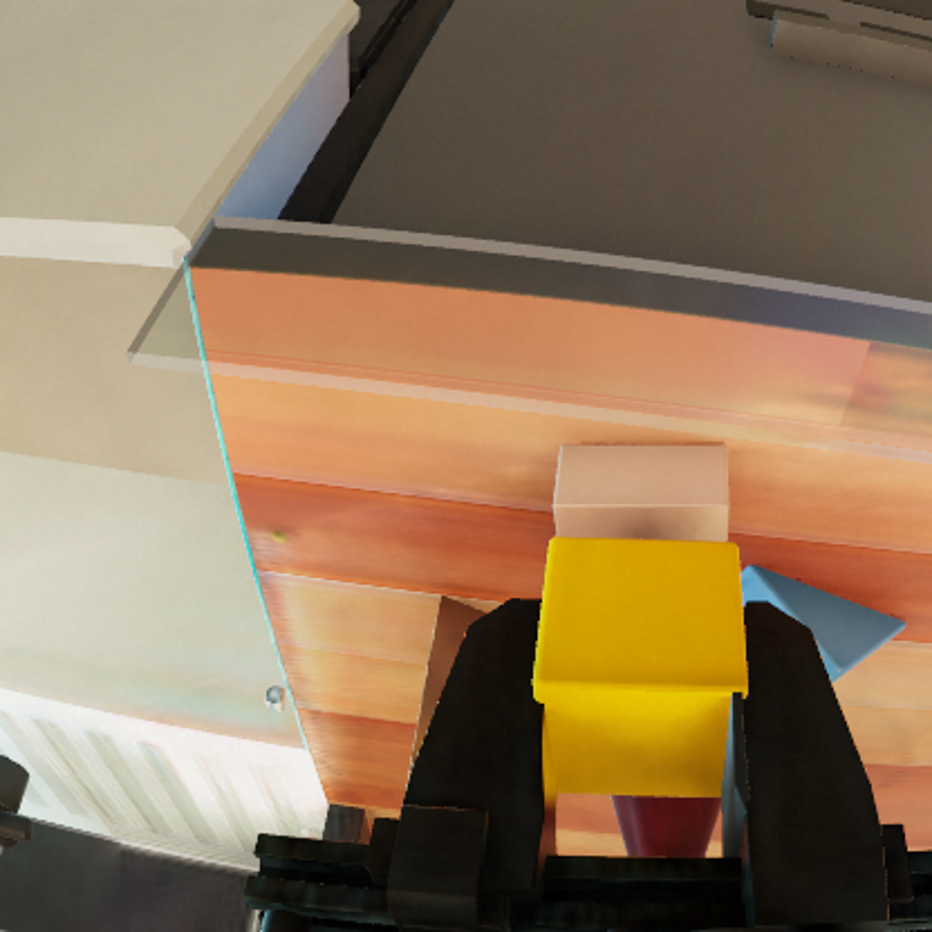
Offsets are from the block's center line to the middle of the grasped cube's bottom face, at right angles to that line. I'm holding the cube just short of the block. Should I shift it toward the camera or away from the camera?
I should shift it away from the camera.

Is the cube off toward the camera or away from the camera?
toward the camera

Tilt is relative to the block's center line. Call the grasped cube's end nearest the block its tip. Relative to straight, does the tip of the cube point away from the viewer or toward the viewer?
away

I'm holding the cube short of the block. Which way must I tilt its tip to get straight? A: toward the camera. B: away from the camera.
A

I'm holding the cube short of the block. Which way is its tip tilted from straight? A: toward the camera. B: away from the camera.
B

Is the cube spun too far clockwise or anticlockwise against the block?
clockwise

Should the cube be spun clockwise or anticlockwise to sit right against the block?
anticlockwise

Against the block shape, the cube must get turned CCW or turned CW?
CCW
